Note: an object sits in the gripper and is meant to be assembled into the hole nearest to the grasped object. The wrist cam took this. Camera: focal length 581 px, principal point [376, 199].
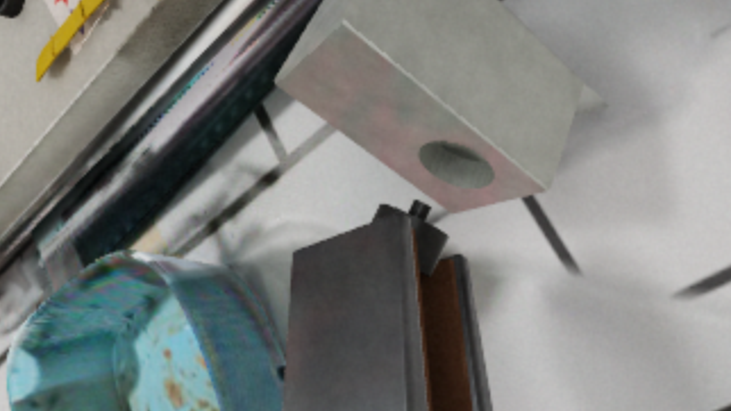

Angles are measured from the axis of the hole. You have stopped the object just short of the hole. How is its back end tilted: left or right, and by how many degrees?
Left, 3°

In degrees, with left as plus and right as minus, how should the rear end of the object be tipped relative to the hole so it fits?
-3°

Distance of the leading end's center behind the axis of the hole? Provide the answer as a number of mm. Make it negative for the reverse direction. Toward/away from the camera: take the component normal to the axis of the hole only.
-2.4

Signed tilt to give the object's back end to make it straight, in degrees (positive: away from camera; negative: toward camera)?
-17°
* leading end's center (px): [422, 203]
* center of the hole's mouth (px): [455, 166]
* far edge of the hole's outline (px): [448, 183]
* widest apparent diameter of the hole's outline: 80 px
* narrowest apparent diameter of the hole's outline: 40 px
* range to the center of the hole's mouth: 13.0 cm
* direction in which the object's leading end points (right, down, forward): [0.45, -0.89, 0.12]
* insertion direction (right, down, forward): [0.39, -0.83, 0.41]
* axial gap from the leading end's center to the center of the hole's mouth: 12.8 mm
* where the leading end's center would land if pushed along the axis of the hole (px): [443, 155]
